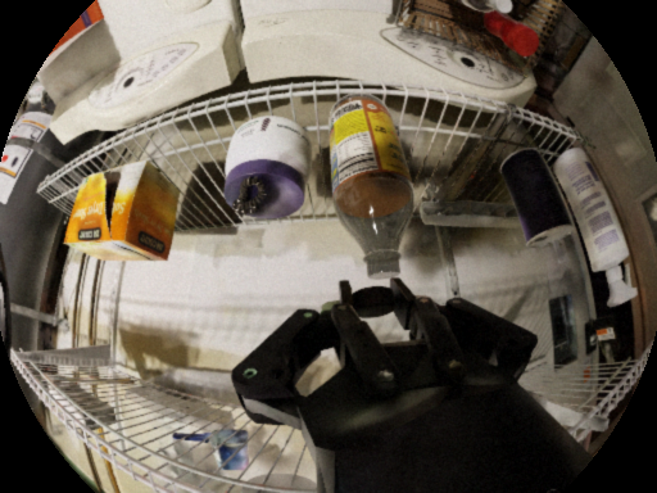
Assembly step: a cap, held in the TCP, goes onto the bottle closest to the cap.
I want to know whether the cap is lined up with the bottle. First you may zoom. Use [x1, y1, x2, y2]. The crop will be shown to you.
[300, 220, 430, 350]
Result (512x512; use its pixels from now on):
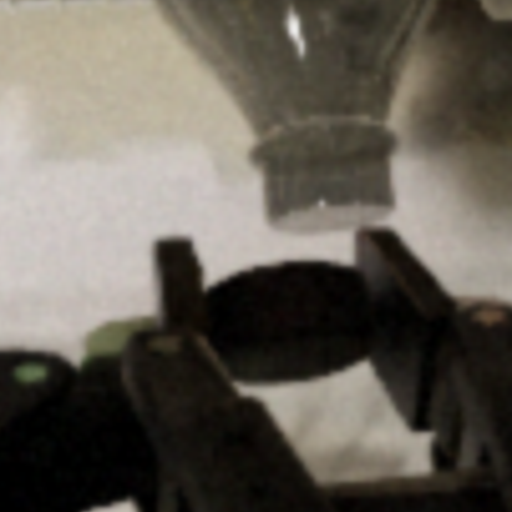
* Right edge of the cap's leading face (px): [367, 282]
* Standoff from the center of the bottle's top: 1.45 cm

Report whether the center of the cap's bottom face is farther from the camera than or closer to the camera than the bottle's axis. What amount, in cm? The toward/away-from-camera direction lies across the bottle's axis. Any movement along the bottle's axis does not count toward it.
Unclear from this view: somewhere between 1.20 cm closer and 0.50 cm farther. I'd look again from closer, or from another side.

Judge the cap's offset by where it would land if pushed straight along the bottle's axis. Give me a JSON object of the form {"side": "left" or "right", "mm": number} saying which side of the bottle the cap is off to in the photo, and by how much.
{"side": "left", "mm": 9.7}

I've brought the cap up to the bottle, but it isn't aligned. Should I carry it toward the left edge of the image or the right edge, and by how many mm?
The right edge, 9.7 mm
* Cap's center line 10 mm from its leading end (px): [289, 347]

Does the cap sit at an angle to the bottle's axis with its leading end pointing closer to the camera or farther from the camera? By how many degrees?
Farther, 12 degrees

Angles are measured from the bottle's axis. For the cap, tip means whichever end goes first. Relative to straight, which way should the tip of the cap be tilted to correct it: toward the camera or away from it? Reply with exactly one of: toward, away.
toward
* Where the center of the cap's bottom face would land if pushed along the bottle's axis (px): [277, 216]
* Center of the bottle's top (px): [330, 220]
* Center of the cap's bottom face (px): [283, 294]
